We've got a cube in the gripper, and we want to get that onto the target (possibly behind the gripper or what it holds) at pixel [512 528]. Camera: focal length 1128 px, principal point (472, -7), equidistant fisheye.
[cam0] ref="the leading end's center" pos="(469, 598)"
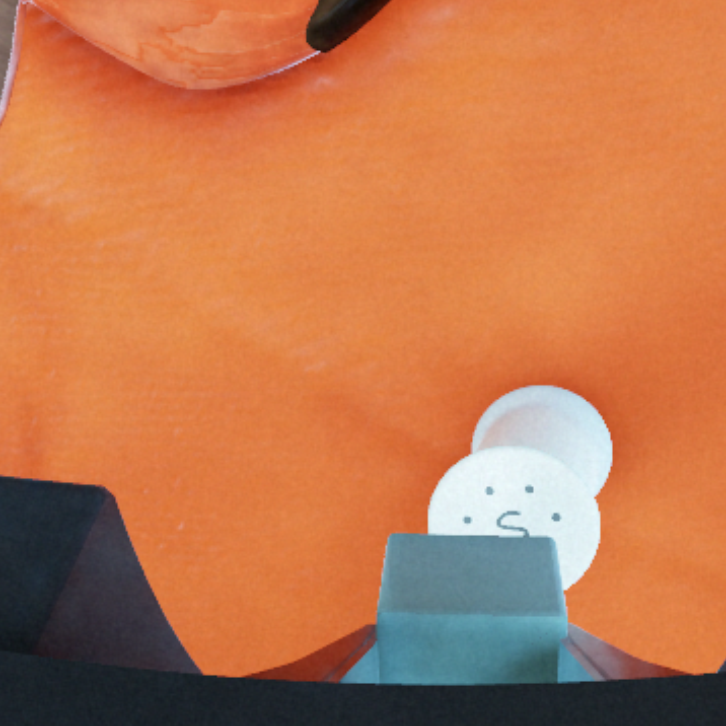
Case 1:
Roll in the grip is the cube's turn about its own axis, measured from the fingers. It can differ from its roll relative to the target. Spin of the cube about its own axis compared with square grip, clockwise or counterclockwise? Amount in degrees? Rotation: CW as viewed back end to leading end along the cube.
2 degrees clockwise
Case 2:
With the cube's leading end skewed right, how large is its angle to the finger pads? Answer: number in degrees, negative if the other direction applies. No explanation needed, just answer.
0
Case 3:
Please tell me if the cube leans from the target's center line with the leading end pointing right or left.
Left
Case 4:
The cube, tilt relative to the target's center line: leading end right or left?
Left
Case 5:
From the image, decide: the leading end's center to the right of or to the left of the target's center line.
Left
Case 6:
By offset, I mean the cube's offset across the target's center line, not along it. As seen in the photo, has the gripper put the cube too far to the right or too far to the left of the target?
It has put it too far to the left.
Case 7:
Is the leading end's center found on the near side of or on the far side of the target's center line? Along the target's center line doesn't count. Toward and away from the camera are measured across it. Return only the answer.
Far side
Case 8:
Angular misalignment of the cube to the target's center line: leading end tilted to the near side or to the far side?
Near side
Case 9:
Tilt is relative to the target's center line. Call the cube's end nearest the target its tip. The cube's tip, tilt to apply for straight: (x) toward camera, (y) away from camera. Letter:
y
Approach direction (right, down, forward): [0.16, 0.13, 0.98]
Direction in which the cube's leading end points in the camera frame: [0.00, -0.02, 1.00]
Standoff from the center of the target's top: 27.5 mm
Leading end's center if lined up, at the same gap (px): (488, 589)
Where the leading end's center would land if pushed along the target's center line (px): (496, 536)
